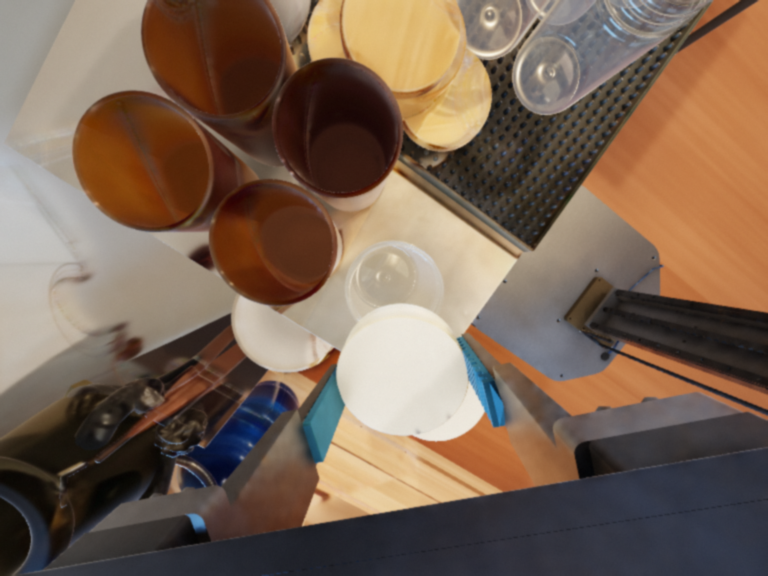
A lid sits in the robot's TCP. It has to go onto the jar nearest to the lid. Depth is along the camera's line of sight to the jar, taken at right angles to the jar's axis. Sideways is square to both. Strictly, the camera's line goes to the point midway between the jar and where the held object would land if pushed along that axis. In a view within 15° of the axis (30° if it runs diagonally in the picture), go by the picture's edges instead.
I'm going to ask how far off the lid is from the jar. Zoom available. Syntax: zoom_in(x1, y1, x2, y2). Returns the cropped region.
zoom_in(250, 230, 570, 550)
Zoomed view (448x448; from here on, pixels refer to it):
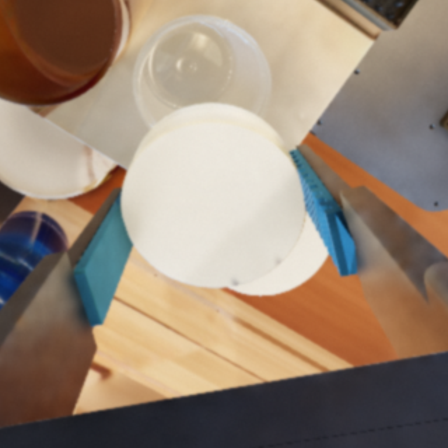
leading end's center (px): (211, 179)
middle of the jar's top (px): (204, 89)
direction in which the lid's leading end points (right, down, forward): [0.05, -0.21, 0.98]
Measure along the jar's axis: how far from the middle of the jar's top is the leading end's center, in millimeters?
Unclear from nearly end-on: about 4 to 20 mm. A look from the side would settle it.
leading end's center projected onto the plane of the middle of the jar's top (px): (207, 166)
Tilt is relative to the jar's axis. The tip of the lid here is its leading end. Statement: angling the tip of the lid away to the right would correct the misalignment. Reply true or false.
false
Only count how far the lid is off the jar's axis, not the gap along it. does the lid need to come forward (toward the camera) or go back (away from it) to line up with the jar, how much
forward, 31 mm
